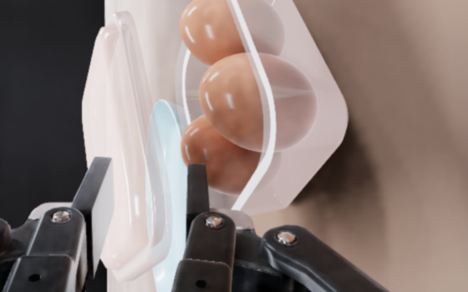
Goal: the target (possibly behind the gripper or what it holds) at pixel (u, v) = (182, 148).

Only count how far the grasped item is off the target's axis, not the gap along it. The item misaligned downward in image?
No
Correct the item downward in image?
Yes
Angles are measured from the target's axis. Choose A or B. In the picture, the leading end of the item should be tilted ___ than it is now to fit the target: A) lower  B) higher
A
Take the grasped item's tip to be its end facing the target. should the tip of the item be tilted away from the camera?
no
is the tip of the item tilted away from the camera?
yes
